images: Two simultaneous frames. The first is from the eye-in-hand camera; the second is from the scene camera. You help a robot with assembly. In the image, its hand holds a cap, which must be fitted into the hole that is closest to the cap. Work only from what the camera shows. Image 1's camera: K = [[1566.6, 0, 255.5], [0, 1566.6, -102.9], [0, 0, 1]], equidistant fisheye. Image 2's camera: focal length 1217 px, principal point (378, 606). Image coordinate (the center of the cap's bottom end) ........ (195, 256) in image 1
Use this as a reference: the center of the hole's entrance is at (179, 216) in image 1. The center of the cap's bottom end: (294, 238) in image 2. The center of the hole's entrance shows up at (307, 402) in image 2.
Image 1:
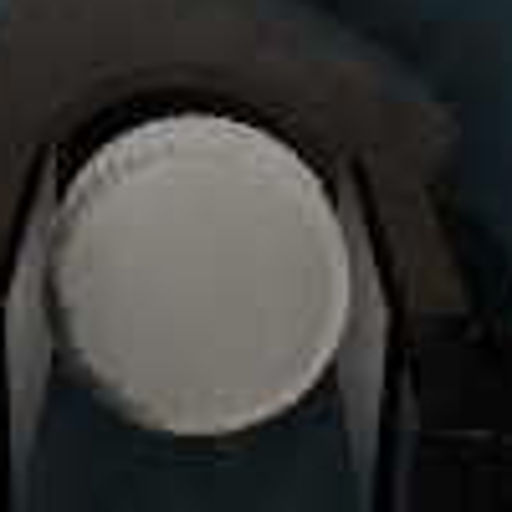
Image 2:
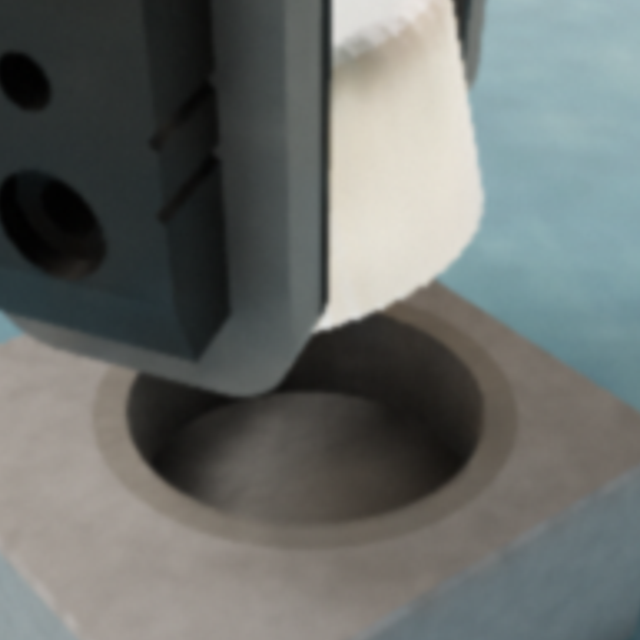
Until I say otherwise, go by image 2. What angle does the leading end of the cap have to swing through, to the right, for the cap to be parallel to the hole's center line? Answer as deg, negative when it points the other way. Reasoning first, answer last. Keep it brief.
Leading end at (294, 238)
10 mm back along its center line: (262, 112)
If it were straight, that would be at (293, 111)
The difference has a component of 31.2 px to the left
At about 13.84 px/mm, that's 31.2 / 13.84 = 2.3 mm
Its back end leans asin(2.3 / 10) = 13° that way, so its leading end points to the right
Answer: -13
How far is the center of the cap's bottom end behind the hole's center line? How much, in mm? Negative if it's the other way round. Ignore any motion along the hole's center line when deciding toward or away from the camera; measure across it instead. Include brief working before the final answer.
Image 2: leading end at (294, 238), hole at (307, 402)
Image 1: leading end at (195, 256), hole at (179, 216)
Let g be the gap along the axis, d the offset away from image 2's camera, and s the offset to the right in image 2
s ≈ -0.9 mm
In image 2 it looks 12.7 mm out along the axis: 0.8 g + 0.6 d = 12.7
In image 1 it looks 1.4 mm across the axis (right is positive): 0.95 d + 0.3 s = 1.4
Solving: g = 14.6 mm, d = 1.8 mm
Answer: 1.8
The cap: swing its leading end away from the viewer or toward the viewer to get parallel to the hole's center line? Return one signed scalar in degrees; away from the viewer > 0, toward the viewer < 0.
3
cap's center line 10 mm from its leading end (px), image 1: (195, 276)
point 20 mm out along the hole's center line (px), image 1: (184, 293)
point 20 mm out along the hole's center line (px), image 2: (306, 182)
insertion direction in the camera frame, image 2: [-0.04, 0.69, 0.72]
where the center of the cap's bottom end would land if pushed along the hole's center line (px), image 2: (296, 390)
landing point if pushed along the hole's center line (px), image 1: (191, 203)
